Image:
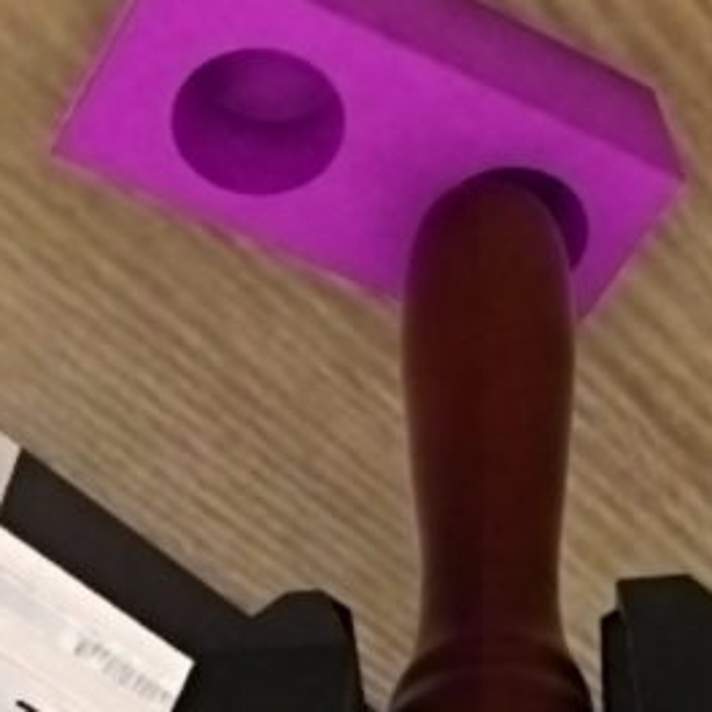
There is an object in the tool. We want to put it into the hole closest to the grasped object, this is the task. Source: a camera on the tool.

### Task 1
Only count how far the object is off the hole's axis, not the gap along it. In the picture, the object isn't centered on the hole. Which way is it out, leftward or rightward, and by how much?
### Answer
Leftward, 2.6 mm
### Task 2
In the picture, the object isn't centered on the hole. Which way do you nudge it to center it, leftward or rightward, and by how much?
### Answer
Rightward, 2.6 mm
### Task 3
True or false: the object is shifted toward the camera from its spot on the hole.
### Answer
True
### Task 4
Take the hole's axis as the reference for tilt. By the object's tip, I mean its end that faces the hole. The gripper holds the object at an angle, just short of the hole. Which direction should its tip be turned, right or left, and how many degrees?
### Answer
Left, 3 degrees
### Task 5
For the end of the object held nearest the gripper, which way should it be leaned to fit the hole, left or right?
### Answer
right
